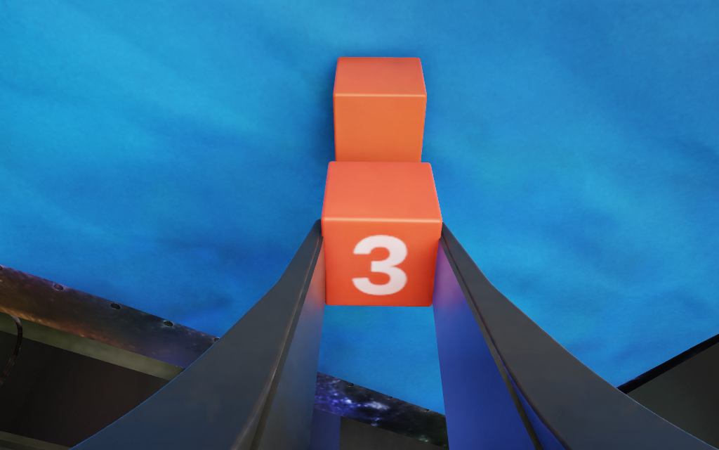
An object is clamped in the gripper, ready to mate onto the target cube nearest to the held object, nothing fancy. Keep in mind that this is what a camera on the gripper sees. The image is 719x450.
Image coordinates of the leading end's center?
(378, 203)
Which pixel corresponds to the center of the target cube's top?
(378, 135)
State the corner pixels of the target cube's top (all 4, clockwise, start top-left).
(332, 93), (427, 94), (420, 173), (335, 172)
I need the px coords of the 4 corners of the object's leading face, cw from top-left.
(328, 159), (430, 161), (422, 242), (331, 241)
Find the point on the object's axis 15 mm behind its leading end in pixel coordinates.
(379, 232)
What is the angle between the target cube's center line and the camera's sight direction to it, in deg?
31
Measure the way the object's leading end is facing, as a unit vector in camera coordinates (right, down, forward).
[0.01, -0.58, 0.81]
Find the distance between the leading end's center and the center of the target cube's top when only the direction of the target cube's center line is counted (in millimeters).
24.5
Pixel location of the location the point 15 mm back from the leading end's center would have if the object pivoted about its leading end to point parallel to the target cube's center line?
(378, 236)
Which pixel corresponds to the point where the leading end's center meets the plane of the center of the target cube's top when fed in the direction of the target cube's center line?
(377, 159)
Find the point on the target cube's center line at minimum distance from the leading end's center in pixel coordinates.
(379, 179)
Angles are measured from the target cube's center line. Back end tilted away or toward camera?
toward
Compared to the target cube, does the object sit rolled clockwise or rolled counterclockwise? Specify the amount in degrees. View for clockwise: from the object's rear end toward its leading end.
0 deg
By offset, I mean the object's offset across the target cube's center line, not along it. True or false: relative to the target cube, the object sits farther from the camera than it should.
True
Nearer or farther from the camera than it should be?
farther
